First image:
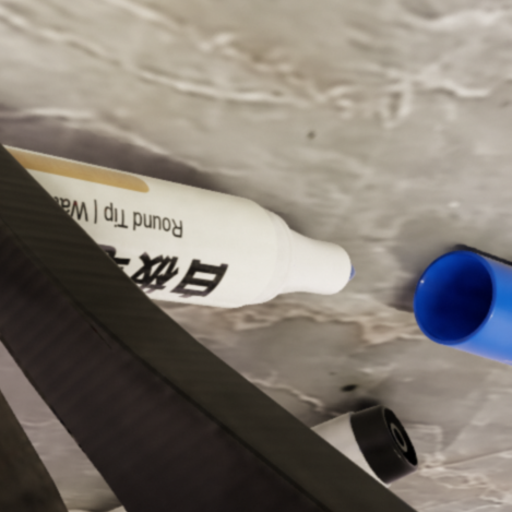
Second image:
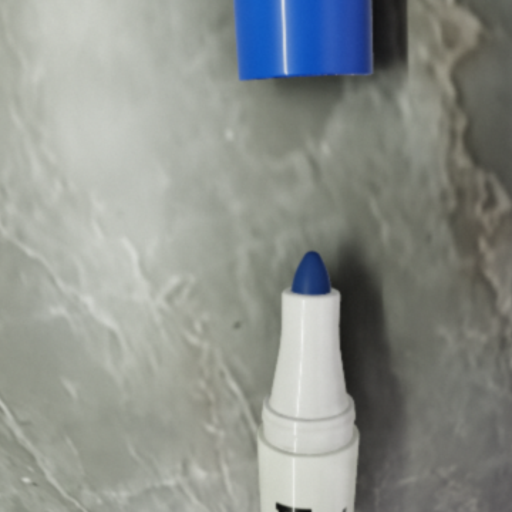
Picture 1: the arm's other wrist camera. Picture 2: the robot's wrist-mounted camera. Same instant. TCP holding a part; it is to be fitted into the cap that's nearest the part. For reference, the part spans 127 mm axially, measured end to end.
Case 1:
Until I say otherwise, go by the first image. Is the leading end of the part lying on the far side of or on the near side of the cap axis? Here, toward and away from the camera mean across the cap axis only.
near side

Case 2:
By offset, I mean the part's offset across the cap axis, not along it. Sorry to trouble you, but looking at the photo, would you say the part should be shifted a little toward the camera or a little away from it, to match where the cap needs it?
away
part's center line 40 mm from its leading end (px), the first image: (135, 235)

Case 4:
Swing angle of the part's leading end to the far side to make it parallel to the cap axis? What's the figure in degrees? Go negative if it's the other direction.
-12.4

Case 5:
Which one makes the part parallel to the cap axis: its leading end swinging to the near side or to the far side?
near side
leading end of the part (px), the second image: (312, 250)
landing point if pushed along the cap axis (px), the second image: (303, 75)
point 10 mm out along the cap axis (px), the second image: (309, 161)

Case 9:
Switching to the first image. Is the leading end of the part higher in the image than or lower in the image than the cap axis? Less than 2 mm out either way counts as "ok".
ok

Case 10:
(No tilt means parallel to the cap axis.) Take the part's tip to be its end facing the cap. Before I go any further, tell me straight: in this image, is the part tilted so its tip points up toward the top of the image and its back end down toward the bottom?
Yes
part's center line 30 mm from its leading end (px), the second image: (307, 469)
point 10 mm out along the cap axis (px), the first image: (401, 280)
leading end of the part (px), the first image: (351, 272)
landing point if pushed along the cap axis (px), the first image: (458, 308)
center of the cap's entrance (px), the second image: (305, 75)
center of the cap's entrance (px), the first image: (452, 297)
